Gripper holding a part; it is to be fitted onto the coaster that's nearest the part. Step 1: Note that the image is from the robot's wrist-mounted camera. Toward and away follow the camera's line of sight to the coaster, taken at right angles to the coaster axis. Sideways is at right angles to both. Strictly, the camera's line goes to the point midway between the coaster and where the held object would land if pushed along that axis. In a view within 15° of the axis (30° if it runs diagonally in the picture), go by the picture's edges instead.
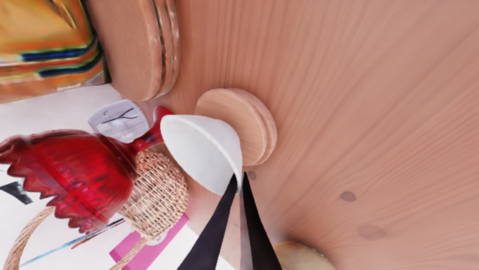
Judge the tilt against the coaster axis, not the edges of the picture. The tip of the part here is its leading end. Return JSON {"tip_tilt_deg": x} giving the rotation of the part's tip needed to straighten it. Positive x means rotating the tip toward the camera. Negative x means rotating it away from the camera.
{"tip_tilt_deg": -4}
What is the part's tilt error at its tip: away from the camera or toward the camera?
The tip is off by 4° toward the camera.
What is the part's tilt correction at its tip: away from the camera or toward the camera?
The tip needs 4° away from the camera.
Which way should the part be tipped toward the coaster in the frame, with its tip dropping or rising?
dropping
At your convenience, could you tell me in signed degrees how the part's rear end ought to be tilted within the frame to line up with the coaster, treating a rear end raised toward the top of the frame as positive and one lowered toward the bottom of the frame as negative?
+3°
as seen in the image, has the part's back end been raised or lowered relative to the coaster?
it's been lowered.
